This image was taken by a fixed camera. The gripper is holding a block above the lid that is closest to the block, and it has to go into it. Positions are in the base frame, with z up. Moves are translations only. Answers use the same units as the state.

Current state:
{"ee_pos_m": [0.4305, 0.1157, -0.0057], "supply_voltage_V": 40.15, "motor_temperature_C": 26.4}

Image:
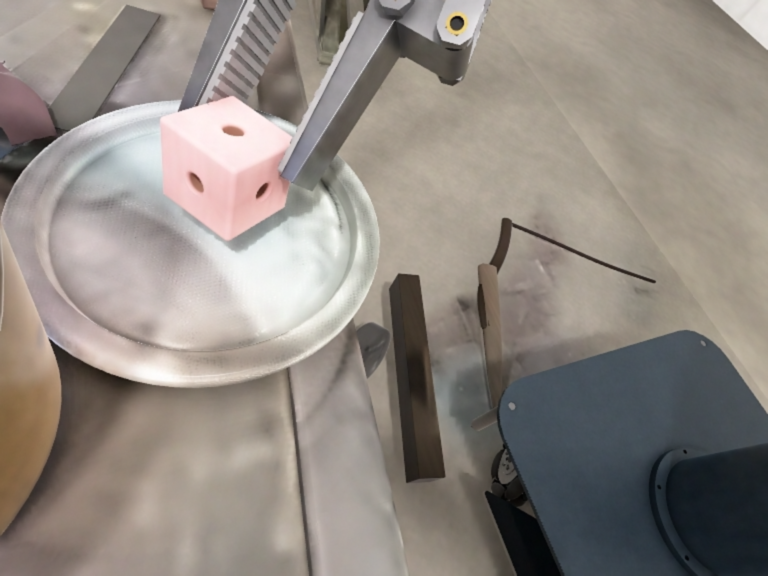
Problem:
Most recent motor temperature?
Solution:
26.4 C

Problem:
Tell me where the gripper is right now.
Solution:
[0.4305, 0.1157, -0.0057]

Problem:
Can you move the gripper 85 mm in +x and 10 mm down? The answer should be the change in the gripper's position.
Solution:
[0.0850, 0.0000, -0.0100]

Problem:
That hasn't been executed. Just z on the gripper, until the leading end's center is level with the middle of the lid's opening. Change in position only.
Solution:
[0.0000, 0.0000, -0.0126]
